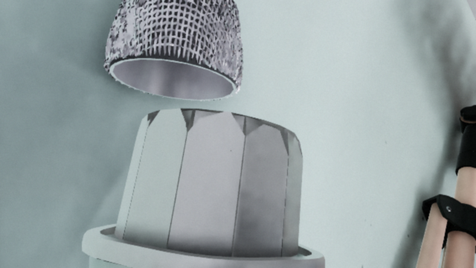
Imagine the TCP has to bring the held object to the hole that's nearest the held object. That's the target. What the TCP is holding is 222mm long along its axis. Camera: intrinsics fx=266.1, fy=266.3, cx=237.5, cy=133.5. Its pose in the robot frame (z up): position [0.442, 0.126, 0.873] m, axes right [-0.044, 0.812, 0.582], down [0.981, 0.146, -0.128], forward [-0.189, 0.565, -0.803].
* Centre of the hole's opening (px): (176,83)
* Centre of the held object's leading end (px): (222,136)
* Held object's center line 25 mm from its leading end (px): (209,235)
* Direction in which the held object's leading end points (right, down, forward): [0.11, -0.96, 0.27]

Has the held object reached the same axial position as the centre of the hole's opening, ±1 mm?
No
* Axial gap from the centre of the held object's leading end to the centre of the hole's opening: 2.06 cm
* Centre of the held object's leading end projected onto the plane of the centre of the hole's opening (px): (228,62)
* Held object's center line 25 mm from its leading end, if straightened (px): (213,233)

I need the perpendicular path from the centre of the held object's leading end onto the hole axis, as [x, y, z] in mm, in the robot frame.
[-1.9, -3.0, -30.0]

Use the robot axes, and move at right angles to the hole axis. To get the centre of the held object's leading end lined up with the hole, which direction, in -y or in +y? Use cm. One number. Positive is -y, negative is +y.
0.30

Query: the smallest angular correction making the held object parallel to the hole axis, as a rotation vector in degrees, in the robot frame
[0, 5, 6]

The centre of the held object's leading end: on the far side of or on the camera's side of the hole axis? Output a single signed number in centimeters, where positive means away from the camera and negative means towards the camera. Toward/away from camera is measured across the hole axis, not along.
-2.60

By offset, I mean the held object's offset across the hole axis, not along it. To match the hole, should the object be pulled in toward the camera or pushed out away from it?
Pushed out

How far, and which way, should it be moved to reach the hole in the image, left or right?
15.5 mm left

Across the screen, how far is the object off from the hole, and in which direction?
15.5 mm to the right

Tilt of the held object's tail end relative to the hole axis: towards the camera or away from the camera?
Towards

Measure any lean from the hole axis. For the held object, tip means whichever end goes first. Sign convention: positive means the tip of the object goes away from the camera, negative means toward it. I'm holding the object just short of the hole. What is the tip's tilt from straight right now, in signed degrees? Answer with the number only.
7

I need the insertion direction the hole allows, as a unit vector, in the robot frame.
[-1.00, 0.00, 0.06]

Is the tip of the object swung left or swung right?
It's swung right.
